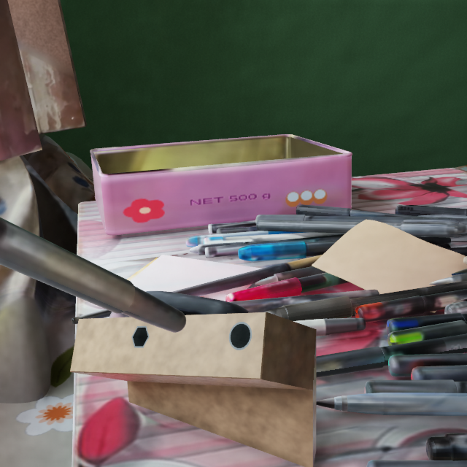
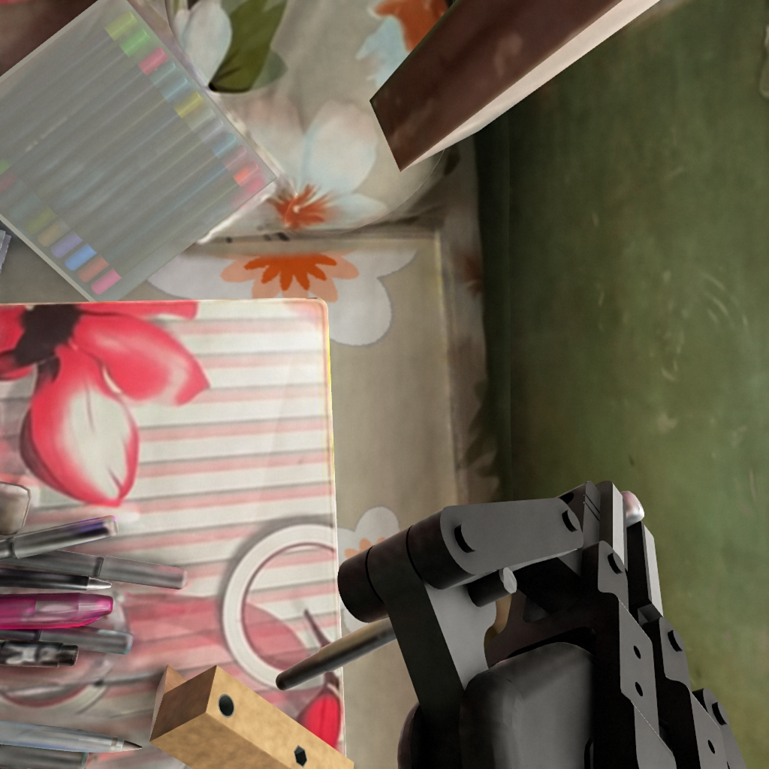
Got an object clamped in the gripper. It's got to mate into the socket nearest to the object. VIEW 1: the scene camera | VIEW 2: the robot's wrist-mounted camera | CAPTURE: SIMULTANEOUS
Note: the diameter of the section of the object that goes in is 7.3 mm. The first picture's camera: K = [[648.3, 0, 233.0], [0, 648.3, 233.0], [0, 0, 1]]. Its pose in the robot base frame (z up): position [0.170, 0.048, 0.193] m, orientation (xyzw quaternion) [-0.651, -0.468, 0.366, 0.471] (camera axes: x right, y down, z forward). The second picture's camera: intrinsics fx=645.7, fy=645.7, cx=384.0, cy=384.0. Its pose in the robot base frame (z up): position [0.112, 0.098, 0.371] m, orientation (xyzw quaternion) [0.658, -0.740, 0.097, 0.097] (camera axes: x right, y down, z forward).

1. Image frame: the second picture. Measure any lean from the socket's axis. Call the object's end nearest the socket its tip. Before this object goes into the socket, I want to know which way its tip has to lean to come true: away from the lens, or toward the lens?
Toward the lens
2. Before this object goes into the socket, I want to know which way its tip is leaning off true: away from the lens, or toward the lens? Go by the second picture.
Away from the lens
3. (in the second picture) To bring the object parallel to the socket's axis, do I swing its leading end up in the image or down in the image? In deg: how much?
1 degree down
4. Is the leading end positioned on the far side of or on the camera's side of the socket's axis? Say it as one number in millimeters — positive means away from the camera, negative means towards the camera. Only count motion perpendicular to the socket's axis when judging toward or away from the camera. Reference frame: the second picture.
+2.6
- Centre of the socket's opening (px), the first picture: (240, 335)
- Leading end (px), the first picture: (179, 322)
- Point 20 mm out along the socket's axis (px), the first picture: (200, 324)
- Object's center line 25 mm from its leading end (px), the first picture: (123, 297)
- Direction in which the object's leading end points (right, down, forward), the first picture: [0.53, 0.38, 0.76]
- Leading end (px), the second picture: (280, 683)
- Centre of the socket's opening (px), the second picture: (226, 705)
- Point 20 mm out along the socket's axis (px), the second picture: (263, 686)
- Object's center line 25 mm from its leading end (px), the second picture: (325, 660)
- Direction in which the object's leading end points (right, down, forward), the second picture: [-0.75, 0.53, 0.40]
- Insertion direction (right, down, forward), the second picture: [-0.80, 0.53, 0.30]
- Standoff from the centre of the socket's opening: 26.1 mm
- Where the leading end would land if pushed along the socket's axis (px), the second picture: (232, 708)
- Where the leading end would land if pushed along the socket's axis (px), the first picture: (232, 337)
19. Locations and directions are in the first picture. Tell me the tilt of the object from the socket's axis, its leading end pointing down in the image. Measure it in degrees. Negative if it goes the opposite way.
+6
